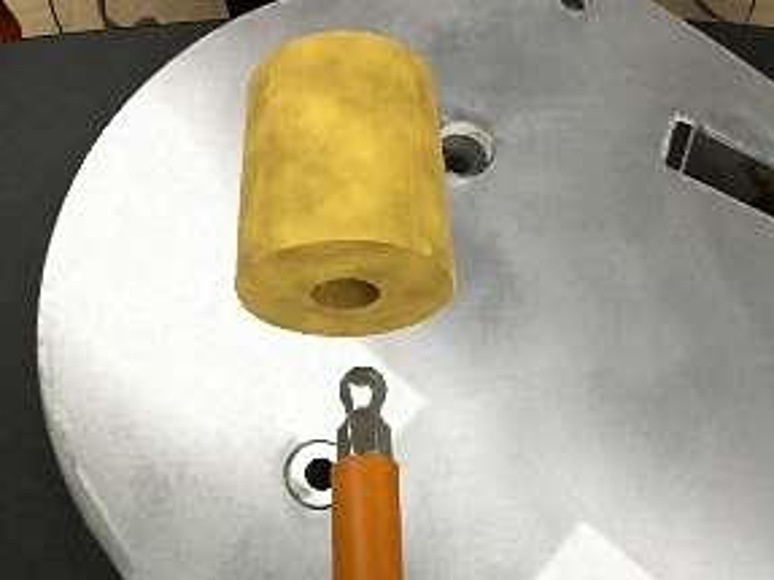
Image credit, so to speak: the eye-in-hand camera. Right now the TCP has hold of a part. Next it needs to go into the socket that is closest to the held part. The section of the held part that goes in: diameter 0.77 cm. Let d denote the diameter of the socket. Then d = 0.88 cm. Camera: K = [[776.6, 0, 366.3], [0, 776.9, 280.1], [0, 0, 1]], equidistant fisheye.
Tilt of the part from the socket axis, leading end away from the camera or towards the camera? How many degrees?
away, 5°
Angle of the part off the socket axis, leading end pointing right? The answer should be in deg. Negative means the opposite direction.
0
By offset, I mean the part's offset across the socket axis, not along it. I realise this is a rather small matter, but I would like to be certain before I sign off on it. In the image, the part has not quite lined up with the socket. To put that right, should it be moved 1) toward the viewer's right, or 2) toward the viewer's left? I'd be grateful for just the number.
2
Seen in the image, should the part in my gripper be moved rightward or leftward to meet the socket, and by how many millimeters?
Leftward, 1.9 mm
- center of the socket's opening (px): (345,294)
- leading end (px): (362,372)
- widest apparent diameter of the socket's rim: 70 px
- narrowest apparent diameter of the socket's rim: 31 px
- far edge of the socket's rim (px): (345,309)
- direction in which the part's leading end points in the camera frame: [-0.03, -0.85, 0.53]
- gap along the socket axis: 10.3 mm
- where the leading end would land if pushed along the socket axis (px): (360,295)
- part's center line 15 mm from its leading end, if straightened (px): (366,494)
